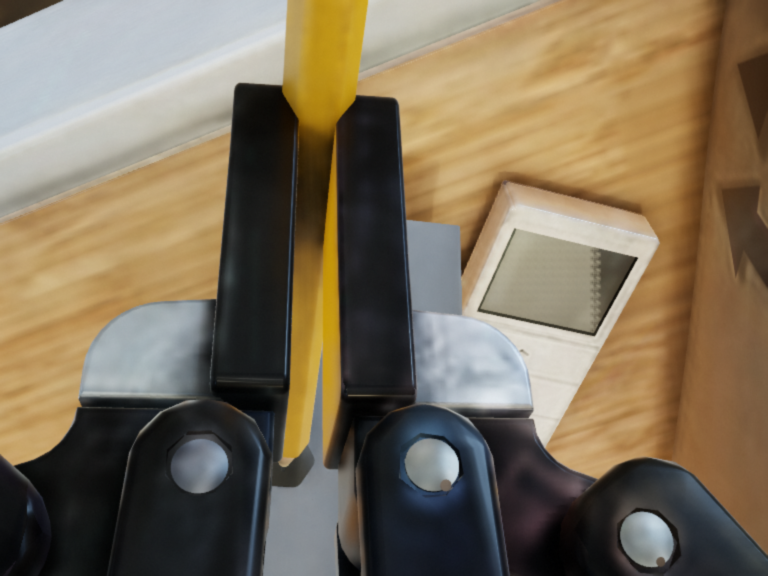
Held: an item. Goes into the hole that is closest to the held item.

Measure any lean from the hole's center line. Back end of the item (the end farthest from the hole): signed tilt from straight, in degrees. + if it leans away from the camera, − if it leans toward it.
4°
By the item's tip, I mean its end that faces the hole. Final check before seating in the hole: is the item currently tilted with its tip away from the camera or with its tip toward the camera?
It is tilted with its tip 4° toward the camera.
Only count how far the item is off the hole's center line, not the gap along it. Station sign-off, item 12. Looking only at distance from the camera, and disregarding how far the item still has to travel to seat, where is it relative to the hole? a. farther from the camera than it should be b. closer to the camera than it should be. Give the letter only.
b
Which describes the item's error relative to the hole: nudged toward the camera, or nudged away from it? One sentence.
It's nudged toward the camera.
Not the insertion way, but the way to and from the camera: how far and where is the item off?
3 mm too close to the camera
